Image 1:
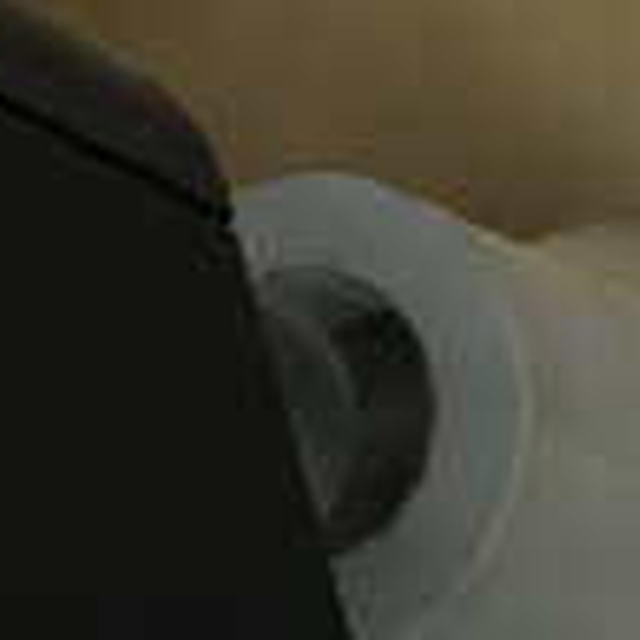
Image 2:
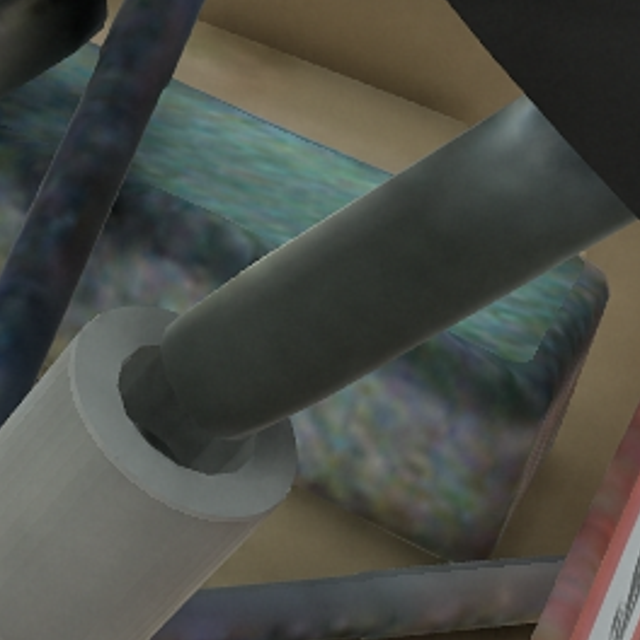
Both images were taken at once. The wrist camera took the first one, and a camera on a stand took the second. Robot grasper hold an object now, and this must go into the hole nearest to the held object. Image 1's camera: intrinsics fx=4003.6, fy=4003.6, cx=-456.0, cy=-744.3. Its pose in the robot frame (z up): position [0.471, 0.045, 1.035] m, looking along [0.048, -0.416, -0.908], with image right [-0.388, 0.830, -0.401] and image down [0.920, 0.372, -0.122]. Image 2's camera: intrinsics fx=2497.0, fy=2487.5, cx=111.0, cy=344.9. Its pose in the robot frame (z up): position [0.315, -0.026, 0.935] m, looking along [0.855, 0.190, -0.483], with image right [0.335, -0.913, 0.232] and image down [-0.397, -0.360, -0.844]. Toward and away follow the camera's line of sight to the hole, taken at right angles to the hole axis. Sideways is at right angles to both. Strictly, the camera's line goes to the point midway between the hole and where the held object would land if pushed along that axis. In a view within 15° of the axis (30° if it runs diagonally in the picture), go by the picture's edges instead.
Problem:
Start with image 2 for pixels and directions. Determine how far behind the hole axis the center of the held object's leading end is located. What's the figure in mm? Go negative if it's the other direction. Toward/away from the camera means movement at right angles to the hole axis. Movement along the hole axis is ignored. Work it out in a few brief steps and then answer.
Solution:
Image 2: leading end at (198, 385), hole at (187, 408)
Image 1: leading end at (279, 443), hole at (301, 411)
Let g be the gap along the axis, d the offset away from image 2's camera, and s the offset to the right in image 2
s ≈ -0.7 mm
In image 2 it looks 2.4 mm out along the axis: 0.78 g + 0.63 d = 2.4
In image 1 it looks 2.0 mm across the axis (down is positive): 0.96 d - 0.27 s = 2.0
Solving: g = 1.6 mm, d = 1.9 mm
Answer: +1.9
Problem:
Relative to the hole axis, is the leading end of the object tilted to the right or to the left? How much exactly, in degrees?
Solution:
14 degrees left
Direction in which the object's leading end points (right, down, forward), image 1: [0.78, 0.38, 0.49]
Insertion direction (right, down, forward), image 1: [0.61, 0.37, 0.70]
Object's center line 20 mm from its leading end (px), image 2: (351, 293)
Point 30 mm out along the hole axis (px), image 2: (359, 216)
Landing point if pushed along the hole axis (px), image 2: (190, 395)
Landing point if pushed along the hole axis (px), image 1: (294, 448)
